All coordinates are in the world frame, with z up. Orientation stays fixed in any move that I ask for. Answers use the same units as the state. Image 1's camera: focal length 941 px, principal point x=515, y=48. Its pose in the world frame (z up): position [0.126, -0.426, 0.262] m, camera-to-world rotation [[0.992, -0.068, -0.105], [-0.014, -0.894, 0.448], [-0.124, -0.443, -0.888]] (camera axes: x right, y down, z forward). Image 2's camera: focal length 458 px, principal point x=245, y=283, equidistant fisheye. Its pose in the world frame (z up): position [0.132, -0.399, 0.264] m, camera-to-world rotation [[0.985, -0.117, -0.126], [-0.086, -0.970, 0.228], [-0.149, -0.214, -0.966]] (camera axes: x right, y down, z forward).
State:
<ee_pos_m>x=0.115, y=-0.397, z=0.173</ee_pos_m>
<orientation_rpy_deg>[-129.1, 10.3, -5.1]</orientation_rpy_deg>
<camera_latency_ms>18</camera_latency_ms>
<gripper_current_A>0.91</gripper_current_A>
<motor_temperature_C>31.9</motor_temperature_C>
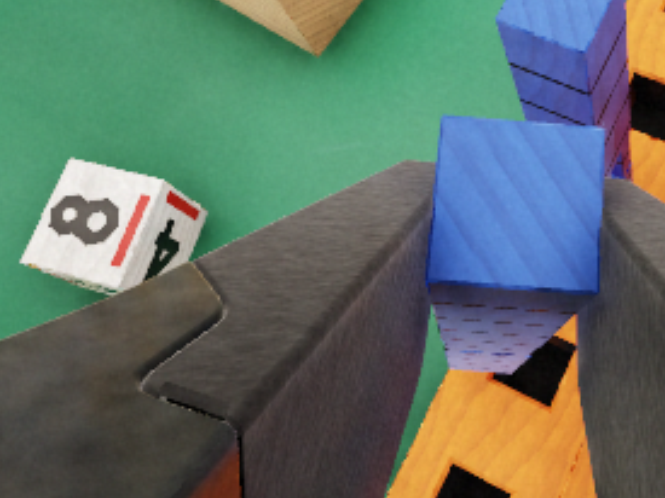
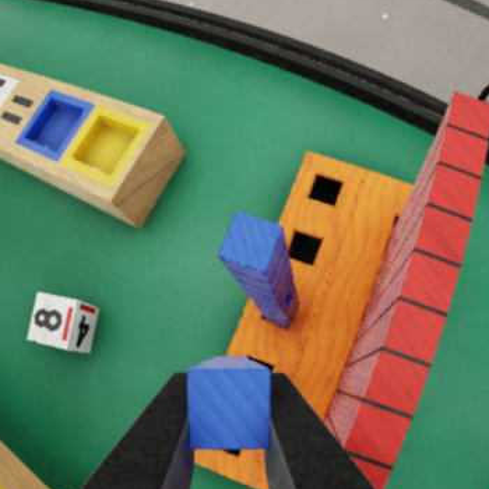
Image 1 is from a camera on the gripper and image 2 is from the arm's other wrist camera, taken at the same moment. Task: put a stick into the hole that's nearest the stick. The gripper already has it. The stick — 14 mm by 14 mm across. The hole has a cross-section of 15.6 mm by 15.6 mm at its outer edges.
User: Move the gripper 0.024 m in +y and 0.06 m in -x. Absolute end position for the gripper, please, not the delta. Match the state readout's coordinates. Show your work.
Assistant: Now at x=0.115, y=-0.397, z=0.173
Move by x=-0.060, y=0.024, z=0.000
x: 0.115 - 0.060 = 0.055
y: -0.397 + 0.024 = -0.373
z: 0.173 + 0.000 = 0.173
Answer: x=0.055, y=-0.373, z=0.173

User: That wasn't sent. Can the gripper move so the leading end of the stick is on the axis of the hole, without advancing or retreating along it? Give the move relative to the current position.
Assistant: x=0.009, y=-0.002, z=0.000
